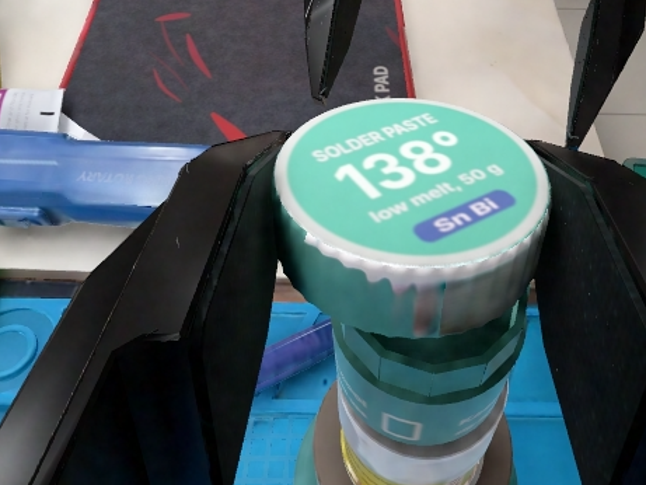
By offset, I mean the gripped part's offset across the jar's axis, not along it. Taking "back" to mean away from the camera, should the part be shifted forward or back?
back
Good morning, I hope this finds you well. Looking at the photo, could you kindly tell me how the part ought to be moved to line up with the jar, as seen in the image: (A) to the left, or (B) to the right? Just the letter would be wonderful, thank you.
B
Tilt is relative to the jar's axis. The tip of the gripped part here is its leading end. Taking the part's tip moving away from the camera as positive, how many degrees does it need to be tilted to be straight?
12°
